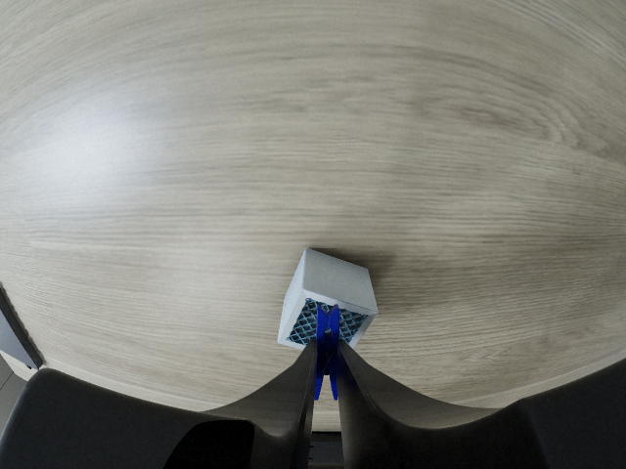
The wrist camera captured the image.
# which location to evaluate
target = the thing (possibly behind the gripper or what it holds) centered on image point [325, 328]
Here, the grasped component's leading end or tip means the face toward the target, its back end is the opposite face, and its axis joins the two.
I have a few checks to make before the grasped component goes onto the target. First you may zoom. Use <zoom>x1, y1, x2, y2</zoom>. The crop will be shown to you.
<zoom>250, 220, 460, 430</zoom>
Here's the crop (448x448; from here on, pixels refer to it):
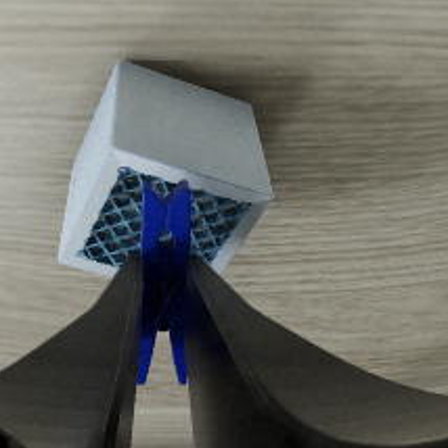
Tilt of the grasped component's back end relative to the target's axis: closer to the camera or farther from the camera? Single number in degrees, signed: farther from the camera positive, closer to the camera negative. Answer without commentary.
-25
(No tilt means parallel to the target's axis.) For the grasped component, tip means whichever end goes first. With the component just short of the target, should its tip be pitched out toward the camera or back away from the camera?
Out toward the camera
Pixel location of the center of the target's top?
(161, 232)
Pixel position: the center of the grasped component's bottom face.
(161, 279)
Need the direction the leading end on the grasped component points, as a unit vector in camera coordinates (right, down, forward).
[0.02, -0.02, 1.00]
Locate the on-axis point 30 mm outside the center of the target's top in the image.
(162, 336)
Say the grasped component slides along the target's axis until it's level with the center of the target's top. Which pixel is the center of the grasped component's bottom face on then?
(161, 231)
